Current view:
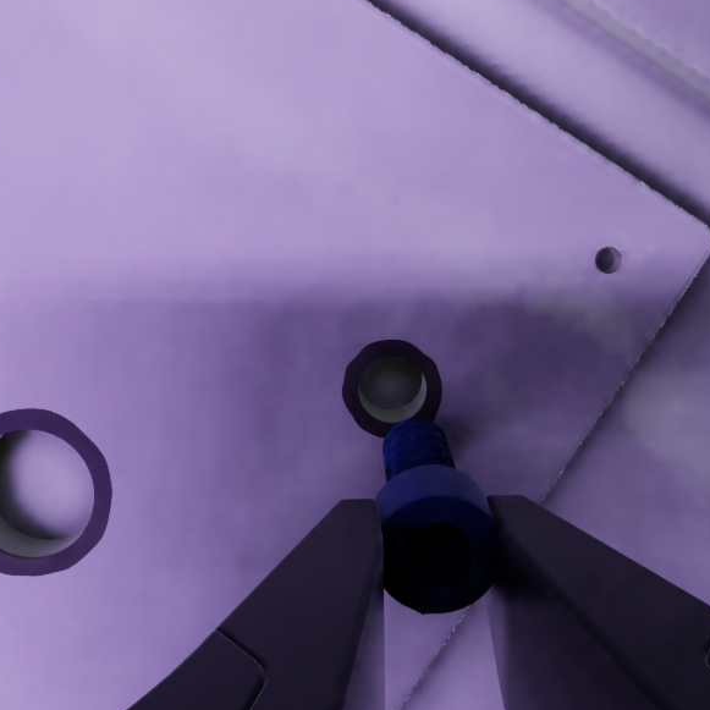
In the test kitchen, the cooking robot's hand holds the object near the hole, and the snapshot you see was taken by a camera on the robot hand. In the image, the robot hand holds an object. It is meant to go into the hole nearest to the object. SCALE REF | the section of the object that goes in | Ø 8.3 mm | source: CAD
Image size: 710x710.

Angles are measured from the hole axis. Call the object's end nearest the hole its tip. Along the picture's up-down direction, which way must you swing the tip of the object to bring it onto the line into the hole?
Downward
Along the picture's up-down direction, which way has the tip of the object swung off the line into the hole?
Upward
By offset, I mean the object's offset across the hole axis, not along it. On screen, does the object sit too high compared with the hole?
No
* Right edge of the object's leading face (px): (448,447)
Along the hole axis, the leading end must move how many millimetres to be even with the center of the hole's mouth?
Unclear when looking along the axis: probably 0 to 7 mm. A side view would settle it.
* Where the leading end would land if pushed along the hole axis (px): (414,444)
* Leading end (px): (414,447)
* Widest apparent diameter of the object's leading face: 66 px
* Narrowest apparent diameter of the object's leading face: 61 px
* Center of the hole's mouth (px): (392,389)
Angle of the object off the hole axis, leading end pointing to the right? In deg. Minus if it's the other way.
-1
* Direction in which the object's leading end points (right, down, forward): [0.00, -0.21, 0.98]
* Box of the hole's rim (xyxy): [358, 356, 426, 424]
